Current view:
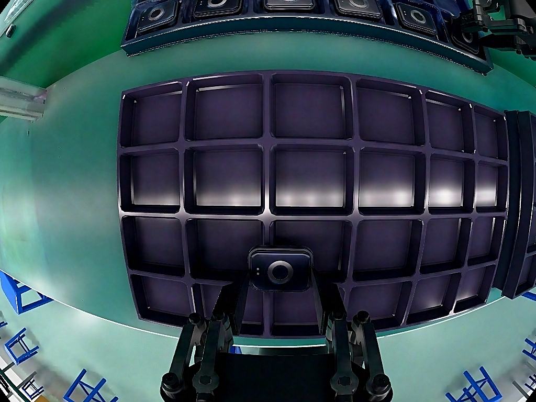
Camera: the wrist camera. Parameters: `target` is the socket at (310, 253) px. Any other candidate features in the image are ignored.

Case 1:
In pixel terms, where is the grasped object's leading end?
(280, 267)

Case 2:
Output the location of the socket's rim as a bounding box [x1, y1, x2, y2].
[269, 220, 353, 284]

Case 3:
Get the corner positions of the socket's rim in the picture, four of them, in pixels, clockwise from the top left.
(269, 220), (353, 220), (347, 283), (269, 284)

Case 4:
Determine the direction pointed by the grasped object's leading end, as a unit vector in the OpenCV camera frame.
[0.07, -0.11, 0.99]

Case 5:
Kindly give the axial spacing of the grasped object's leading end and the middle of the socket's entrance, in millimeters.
2.9

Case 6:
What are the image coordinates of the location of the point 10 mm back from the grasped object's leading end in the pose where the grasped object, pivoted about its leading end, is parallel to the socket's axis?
(280, 272)

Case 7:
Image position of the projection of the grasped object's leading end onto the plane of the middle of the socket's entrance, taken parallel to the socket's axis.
(280, 265)

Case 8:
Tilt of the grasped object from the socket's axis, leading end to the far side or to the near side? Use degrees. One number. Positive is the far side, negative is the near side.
0.0

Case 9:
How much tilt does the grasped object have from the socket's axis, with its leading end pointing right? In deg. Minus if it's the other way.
0.3

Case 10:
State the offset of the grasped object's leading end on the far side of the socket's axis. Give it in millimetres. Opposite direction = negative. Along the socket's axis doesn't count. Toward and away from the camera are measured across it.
6.0

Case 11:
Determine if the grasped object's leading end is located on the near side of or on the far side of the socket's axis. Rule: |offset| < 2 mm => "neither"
Far side

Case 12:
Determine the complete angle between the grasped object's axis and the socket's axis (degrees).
0.3
